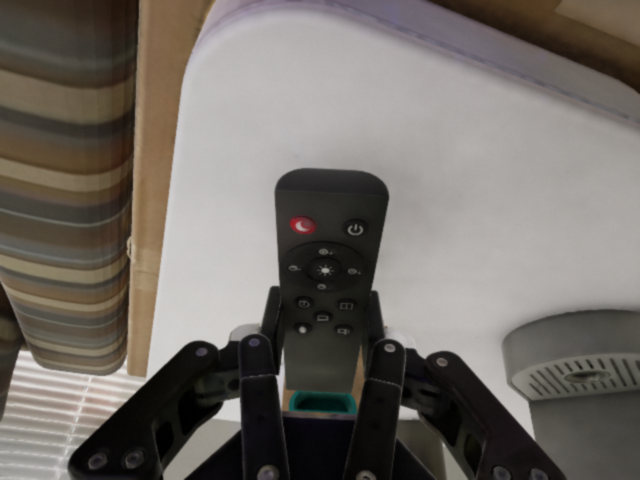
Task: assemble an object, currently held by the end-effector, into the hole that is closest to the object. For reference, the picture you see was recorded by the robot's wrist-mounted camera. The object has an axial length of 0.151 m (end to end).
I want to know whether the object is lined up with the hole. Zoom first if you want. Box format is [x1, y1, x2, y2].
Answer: [160, 220, 390, 450]
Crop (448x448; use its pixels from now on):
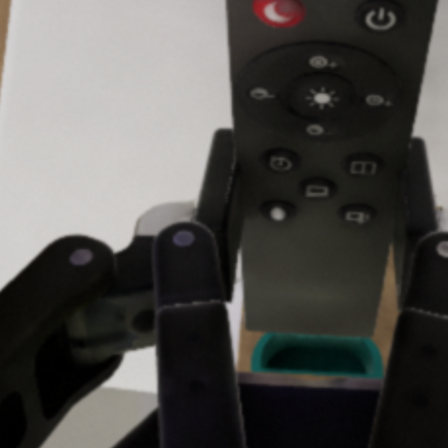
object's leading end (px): [310, 313]
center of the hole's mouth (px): [317, 349]
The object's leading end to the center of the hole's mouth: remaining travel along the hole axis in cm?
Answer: Unclear from nearly end-on: roughly 3.4 to 6.7 cm. A look from the side would help.
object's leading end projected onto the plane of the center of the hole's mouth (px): [308, 353]
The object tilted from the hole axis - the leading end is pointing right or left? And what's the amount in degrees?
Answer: left, 0.8°
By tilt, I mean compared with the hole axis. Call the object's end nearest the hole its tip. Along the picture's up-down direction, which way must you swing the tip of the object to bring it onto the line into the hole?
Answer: Upward
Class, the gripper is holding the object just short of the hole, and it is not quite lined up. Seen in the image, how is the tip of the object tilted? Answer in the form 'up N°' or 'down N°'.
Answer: down 9.3°
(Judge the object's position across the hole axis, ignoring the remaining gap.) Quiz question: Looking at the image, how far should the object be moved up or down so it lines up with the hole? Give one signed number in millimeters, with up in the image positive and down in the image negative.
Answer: +1 mm
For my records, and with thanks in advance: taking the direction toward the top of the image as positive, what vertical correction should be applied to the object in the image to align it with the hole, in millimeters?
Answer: +1 mm
